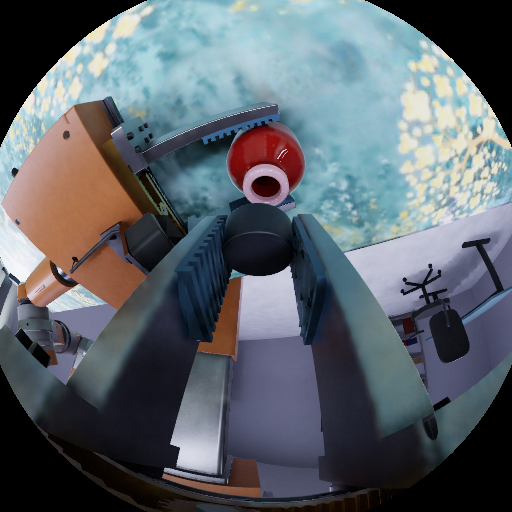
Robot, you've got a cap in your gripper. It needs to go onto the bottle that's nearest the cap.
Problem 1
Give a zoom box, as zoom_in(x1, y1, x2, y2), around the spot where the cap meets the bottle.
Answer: zoom_in(200, 160, 360, 320)
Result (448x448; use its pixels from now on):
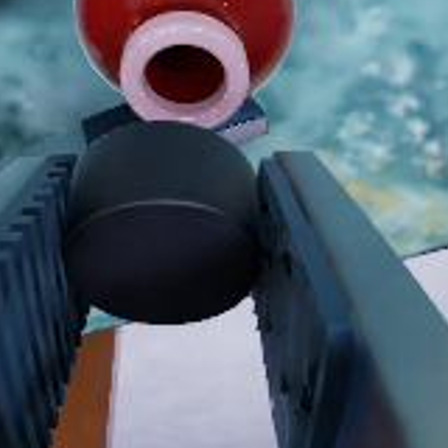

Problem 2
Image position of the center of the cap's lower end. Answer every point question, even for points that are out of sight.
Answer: x=164, y=194

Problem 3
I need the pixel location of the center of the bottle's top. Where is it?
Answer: x=183, y=84

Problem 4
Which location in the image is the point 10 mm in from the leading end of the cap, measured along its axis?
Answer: x=161, y=249

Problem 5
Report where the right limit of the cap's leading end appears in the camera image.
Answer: x=257, y=198

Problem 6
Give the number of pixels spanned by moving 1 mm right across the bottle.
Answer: 6.0

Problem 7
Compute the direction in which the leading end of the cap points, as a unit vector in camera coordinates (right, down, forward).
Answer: [0.04, -0.78, 0.62]

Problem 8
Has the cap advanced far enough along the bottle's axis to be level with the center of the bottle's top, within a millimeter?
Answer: no

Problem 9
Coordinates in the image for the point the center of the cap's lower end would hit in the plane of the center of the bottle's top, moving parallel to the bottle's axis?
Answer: x=168, y=97

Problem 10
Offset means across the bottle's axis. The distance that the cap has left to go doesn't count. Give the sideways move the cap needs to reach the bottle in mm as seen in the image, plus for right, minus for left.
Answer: +2.5 mm

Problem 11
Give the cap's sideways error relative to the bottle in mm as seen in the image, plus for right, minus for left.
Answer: -2.5 mm

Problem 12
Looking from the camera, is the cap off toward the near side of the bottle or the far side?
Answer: Far side

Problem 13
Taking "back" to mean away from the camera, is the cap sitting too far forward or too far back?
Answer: too far back

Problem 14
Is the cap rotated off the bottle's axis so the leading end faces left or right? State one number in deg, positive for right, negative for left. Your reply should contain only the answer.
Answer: 0

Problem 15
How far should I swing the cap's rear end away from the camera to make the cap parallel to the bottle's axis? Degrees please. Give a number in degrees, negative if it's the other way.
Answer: 1
